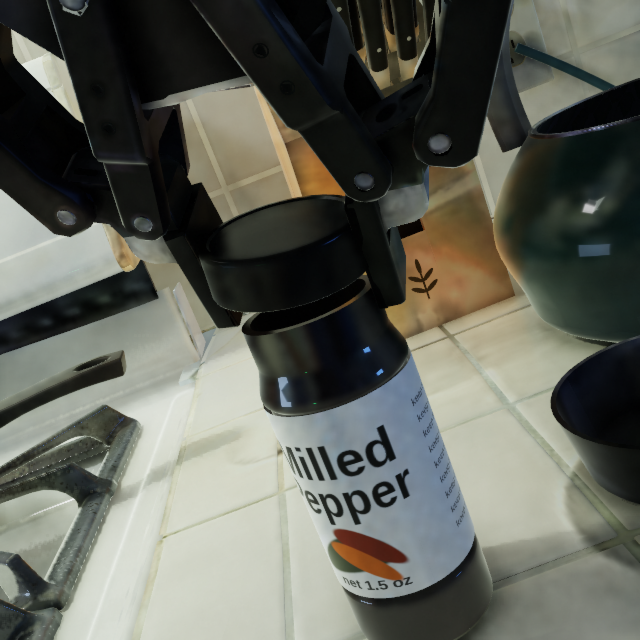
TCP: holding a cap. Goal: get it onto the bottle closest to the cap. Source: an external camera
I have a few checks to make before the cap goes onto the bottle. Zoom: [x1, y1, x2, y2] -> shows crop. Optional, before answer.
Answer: [200, 170, 440, 410]
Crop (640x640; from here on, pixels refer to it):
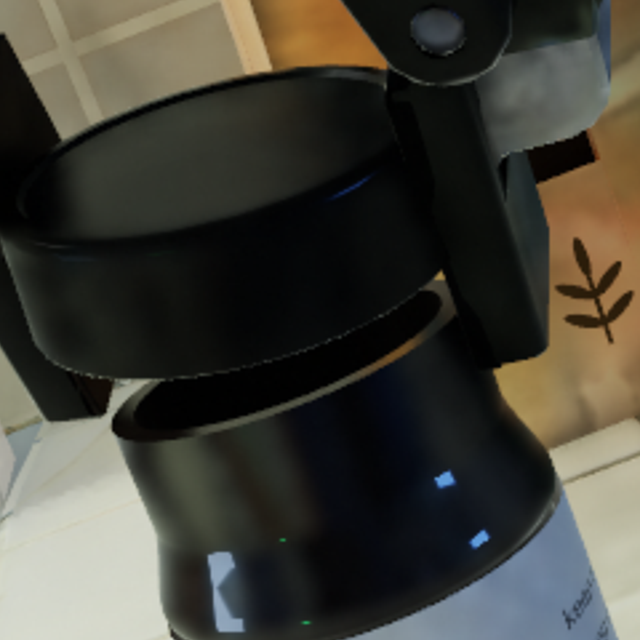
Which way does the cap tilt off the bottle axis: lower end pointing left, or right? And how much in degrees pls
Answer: 5 degrees left
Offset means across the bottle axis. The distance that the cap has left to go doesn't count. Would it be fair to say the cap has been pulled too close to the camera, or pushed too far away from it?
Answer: pulled
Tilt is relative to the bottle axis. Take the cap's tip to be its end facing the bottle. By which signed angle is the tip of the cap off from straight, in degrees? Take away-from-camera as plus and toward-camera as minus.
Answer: +11°
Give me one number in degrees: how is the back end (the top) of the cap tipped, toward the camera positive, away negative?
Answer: +11°
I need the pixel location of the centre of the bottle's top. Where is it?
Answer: [286, 356]
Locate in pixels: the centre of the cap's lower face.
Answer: [246, 274]
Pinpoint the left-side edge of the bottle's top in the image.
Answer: [108, 426]
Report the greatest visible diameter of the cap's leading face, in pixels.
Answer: 443
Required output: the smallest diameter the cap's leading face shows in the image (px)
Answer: 166
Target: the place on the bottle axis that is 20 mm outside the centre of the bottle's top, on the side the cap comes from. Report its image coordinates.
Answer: [216, 178]
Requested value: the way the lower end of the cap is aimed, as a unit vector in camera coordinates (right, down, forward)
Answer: [0.24, 0.87, 0.44]
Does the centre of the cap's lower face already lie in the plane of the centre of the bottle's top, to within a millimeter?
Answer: no
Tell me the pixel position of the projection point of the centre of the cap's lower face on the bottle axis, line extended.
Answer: [249, 262]
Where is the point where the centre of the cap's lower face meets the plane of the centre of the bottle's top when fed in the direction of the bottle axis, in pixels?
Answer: [284, 370]
